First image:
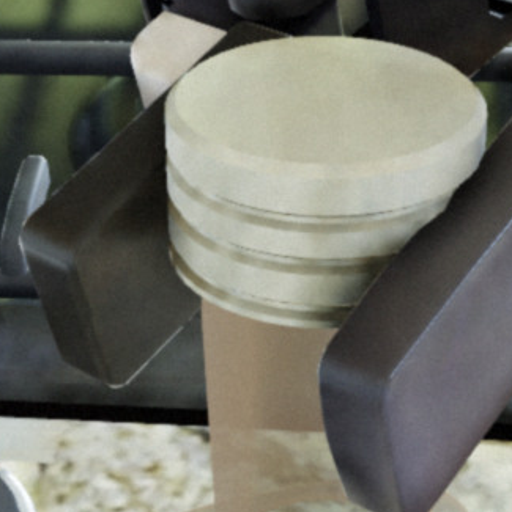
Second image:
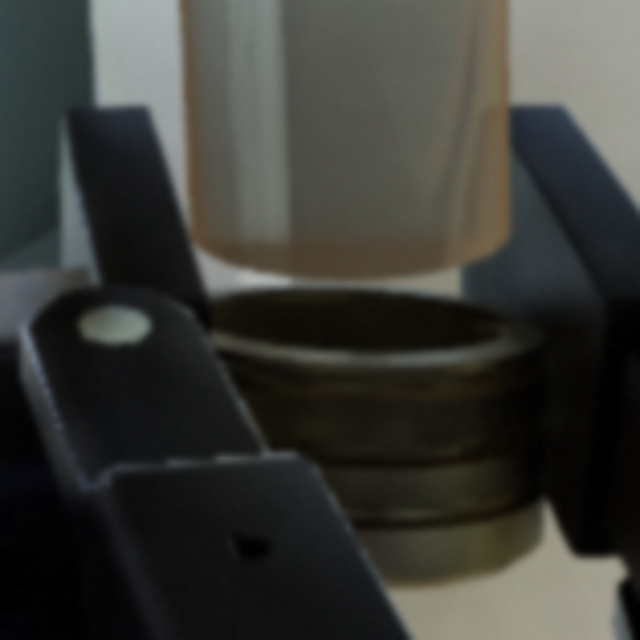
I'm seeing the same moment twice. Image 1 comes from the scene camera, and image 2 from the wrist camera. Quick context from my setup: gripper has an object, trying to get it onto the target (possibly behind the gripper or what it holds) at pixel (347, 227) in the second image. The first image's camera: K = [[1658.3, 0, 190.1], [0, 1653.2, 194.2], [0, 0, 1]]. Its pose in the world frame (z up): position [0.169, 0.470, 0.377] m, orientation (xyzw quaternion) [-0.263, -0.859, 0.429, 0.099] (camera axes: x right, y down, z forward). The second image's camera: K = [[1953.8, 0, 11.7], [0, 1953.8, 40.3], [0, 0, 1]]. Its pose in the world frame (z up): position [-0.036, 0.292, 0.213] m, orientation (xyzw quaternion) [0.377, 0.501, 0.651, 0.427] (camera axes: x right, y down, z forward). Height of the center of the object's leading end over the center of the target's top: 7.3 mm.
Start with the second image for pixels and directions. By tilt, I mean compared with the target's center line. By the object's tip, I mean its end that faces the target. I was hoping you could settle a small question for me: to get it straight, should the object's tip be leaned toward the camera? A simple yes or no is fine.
Yes
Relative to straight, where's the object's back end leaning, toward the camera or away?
It's leaning toward the camera.
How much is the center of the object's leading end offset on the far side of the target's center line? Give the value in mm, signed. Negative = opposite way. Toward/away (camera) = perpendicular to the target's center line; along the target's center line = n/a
-0.7
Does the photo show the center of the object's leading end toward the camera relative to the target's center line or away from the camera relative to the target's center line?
Toward
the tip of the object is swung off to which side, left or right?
right
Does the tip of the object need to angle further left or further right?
Further left
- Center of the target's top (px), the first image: (321, 305)
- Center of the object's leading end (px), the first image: (322, 246)
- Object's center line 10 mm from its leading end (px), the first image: (323, 158)
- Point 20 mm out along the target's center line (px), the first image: (319, 149)
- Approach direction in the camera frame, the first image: [0.06, 0.79, 0.61]
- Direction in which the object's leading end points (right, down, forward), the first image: [0.02, 0.88, 0.48]
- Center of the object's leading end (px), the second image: (348, 318)
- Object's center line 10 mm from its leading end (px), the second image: (345, 442)
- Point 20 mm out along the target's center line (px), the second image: (354, 463)
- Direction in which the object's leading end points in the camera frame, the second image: [0.01, -1.00, -0.07]
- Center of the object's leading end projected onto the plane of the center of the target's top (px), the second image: (346, 230)
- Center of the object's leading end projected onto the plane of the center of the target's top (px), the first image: (322, 300)
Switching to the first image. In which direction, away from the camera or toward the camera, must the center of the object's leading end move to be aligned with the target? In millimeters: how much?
0.7 mm toward
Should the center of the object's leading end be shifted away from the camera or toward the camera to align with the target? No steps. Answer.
Toward
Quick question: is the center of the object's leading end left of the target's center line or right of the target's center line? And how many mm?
0.2 mm right
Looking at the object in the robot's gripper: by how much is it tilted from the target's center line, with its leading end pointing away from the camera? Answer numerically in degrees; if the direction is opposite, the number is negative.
-9
